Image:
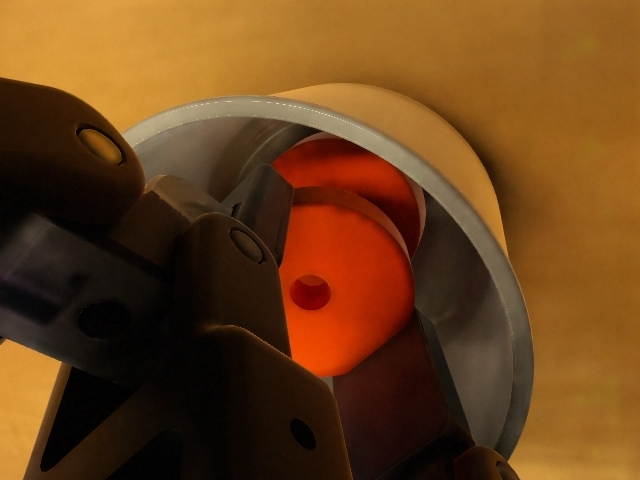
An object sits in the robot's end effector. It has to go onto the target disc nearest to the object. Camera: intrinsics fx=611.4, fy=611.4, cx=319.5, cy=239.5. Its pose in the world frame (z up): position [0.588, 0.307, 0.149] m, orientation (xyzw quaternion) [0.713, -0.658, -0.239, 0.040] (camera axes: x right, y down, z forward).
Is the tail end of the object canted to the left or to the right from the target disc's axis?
Right
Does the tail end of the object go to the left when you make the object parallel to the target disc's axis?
Yes
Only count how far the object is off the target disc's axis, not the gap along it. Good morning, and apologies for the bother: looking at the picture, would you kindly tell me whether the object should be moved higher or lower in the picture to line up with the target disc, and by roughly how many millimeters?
Higher, by 5.6 mm
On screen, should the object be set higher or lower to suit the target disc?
higher
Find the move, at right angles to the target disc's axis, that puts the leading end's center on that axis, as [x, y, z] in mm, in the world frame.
[5.6, 0.5, 0.0]
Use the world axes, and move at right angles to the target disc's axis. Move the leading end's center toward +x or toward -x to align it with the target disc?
+x
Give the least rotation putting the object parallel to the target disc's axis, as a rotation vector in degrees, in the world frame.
[-16, 1, 0]
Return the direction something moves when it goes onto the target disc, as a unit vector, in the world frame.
[0.00, 0.00, -1.00]
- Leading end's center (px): (317, 272)
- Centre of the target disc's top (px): (333, 223)
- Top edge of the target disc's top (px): (334, 138)
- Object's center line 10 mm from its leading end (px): (316, 297)
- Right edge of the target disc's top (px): (419, 232)
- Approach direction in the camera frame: [0.29, -0.37, 0.88]
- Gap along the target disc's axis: 13.1 mm
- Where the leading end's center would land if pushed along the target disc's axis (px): (334, 247)
